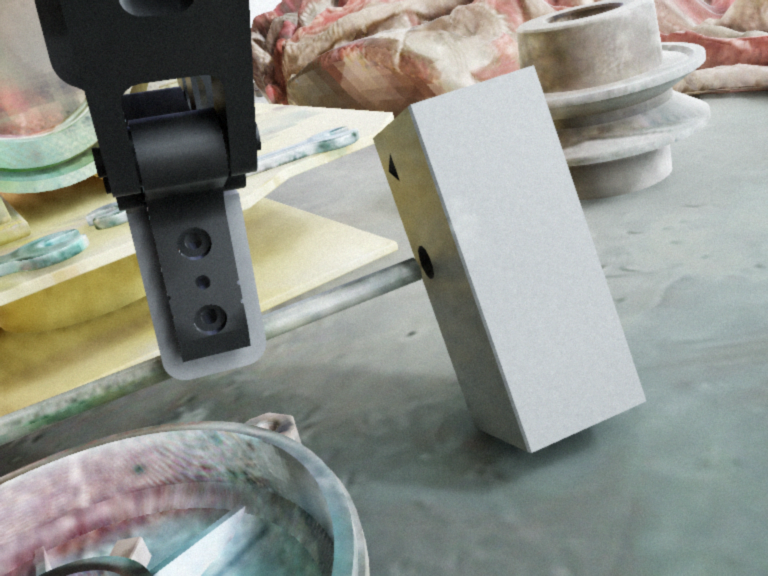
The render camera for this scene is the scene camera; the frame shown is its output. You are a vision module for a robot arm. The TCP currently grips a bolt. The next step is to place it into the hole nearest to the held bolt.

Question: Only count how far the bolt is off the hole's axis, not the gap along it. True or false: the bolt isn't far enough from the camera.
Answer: False
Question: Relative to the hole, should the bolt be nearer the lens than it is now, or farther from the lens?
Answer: Nearer
